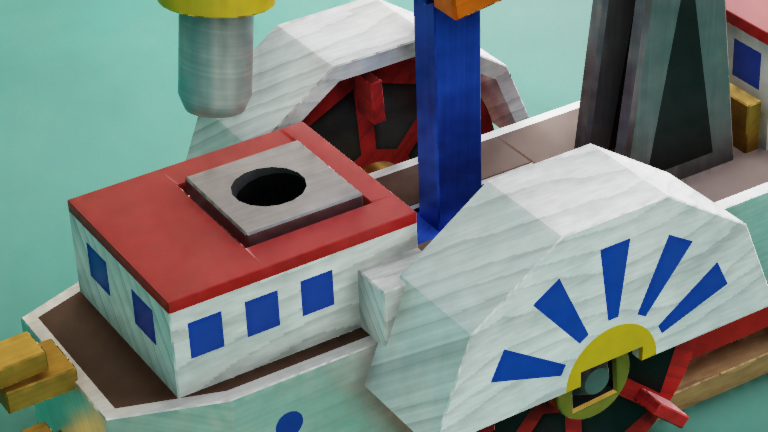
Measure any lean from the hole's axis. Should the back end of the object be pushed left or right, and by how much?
Left, 6°
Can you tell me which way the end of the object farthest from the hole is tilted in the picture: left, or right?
Right
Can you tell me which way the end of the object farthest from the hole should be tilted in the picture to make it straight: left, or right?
Left
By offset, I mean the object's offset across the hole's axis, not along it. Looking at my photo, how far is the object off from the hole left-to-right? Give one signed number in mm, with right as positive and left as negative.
-9.0 mm
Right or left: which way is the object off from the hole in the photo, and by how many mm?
Left, 9.0 mm
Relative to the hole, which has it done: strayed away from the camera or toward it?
toward
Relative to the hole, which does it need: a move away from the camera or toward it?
away
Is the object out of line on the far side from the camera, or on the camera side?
On the camera side, 2.4 mm.
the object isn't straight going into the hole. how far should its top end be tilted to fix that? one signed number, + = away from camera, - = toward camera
-9°
